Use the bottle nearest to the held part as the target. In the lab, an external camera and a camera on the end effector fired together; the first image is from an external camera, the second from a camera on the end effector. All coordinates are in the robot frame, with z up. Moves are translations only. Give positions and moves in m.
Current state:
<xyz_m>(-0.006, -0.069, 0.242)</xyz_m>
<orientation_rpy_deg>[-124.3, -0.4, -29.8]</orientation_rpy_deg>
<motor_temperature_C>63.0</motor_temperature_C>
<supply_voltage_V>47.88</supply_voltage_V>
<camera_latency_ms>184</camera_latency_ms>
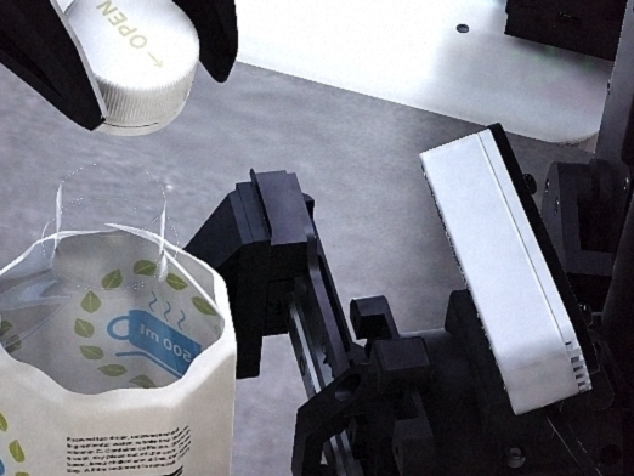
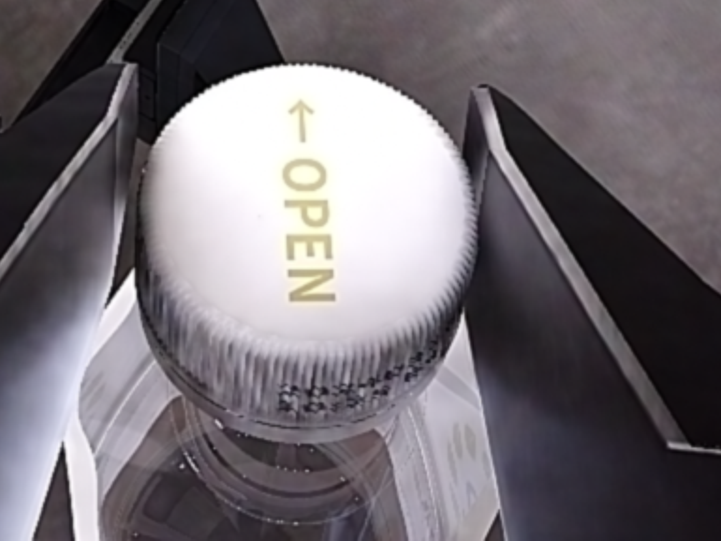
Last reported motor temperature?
63.0 C
